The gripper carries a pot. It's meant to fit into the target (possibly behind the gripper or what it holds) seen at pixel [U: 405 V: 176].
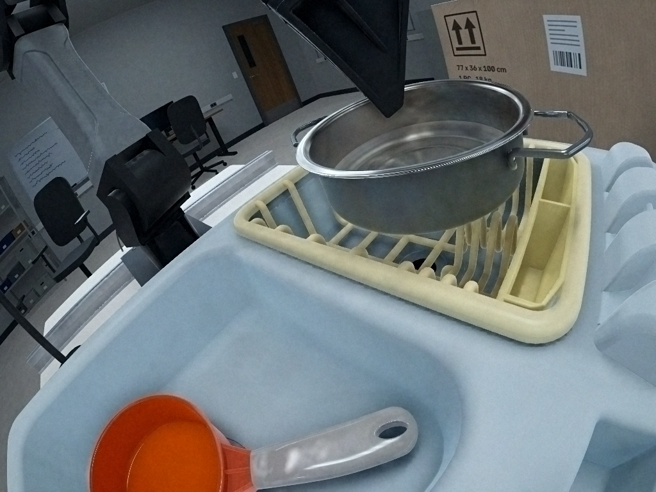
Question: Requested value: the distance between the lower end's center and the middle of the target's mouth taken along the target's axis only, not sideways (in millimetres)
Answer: 8

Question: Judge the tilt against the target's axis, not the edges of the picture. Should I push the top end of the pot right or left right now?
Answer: Right

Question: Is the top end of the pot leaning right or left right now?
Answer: Left

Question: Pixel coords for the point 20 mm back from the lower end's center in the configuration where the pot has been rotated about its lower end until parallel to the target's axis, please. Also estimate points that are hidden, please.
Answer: (416, 132)

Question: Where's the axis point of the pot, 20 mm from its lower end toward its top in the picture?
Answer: (415, 133)

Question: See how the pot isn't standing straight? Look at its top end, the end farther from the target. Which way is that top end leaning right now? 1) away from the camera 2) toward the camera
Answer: 2

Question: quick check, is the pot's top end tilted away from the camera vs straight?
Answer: no

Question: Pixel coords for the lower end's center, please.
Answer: (424, 173)

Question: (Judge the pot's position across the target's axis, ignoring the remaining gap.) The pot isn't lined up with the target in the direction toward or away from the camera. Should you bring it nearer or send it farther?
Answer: Farther

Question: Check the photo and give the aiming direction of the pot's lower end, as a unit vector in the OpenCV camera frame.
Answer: [0.36, 0.71, 0.60]

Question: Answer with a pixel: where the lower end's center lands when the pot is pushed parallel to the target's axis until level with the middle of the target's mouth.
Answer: (427, 188)

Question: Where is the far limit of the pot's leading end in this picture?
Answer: (414, 137)
